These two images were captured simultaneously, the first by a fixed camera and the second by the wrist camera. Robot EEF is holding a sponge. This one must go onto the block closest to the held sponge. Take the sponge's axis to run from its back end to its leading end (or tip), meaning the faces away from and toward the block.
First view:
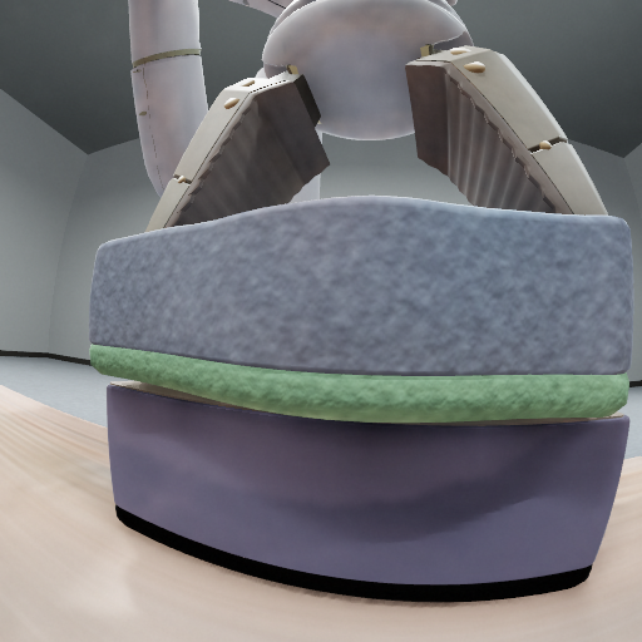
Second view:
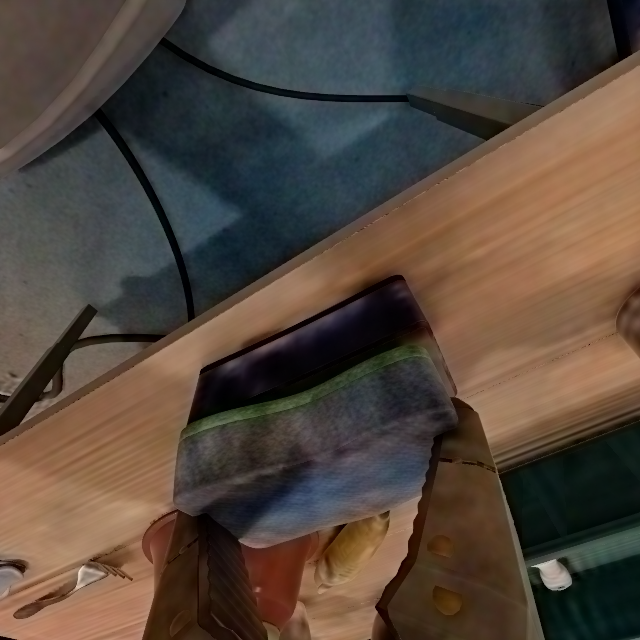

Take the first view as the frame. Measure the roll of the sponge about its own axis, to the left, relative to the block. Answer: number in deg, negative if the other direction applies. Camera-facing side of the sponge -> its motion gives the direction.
6

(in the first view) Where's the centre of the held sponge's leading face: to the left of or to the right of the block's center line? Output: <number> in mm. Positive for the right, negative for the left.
-1.5

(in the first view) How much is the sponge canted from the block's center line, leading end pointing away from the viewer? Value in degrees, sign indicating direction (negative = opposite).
6

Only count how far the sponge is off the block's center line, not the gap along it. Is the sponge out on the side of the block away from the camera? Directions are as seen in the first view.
No

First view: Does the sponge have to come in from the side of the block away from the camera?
No
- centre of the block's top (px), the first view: [356, 399]
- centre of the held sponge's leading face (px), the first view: [351, 376]
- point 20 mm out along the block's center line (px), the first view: [359, 323]
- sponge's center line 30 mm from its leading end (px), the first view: [354, 258]
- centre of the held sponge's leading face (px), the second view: [324, 426]
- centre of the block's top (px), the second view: [323, 412]
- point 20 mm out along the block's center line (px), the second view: [327, 447]
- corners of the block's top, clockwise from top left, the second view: [181, 428], [427, 319], [460, 398], [247, 480]
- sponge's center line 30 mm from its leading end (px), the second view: [335, 487]
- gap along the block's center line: 6.2 mm
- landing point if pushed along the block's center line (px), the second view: [323, 416]
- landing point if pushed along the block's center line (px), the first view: [350, 400]
